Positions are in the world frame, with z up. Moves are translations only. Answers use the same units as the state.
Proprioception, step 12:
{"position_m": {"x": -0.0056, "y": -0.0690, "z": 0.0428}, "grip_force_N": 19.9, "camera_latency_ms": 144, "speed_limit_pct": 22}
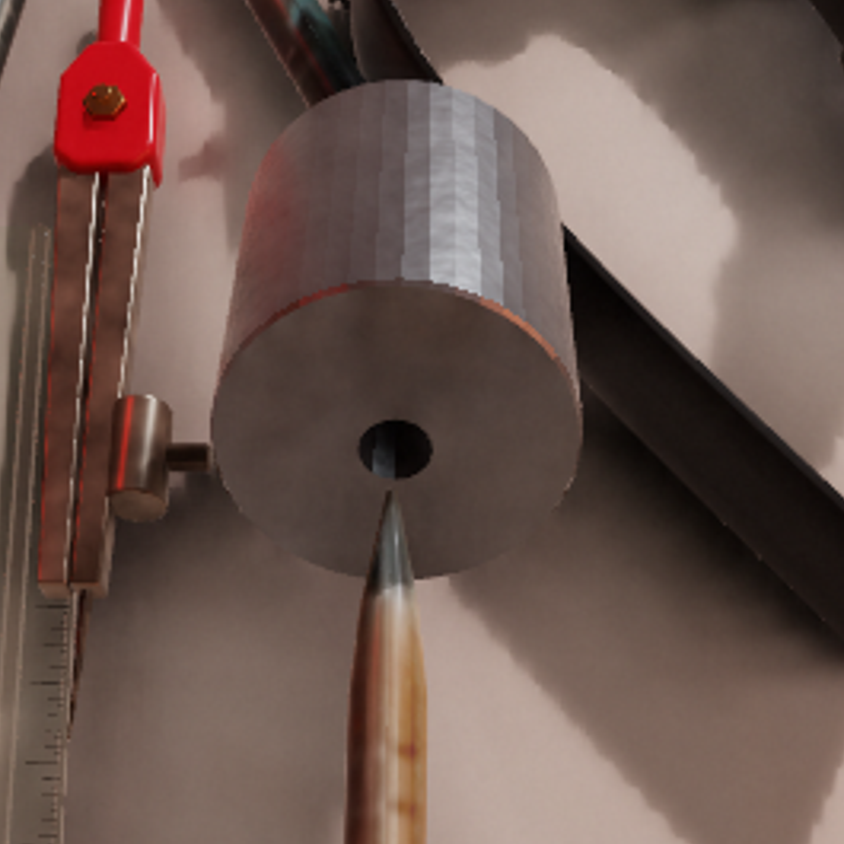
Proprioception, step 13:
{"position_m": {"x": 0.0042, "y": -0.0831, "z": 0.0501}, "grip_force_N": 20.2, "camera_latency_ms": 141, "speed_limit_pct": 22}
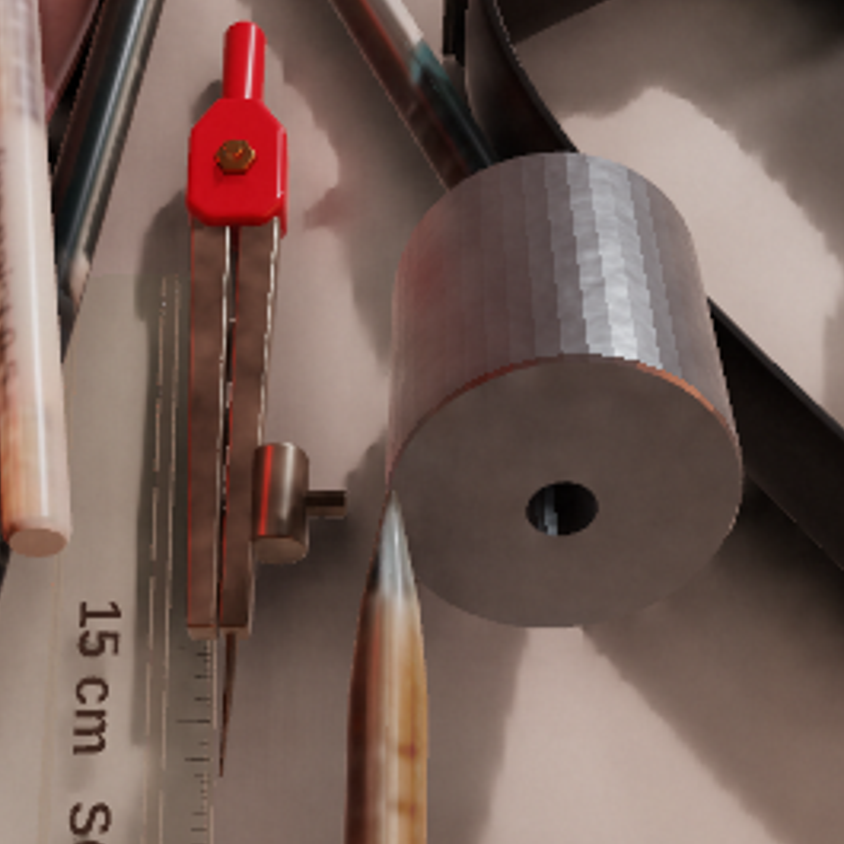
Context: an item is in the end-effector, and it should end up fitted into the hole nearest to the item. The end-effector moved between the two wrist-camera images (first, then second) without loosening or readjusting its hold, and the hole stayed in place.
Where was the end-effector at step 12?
{"x": -0.0056, "y": -0.0690, "z": 0.0428}
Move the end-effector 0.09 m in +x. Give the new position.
{"x": 0.0942, "y": -0.0831, "z": 0.0501}
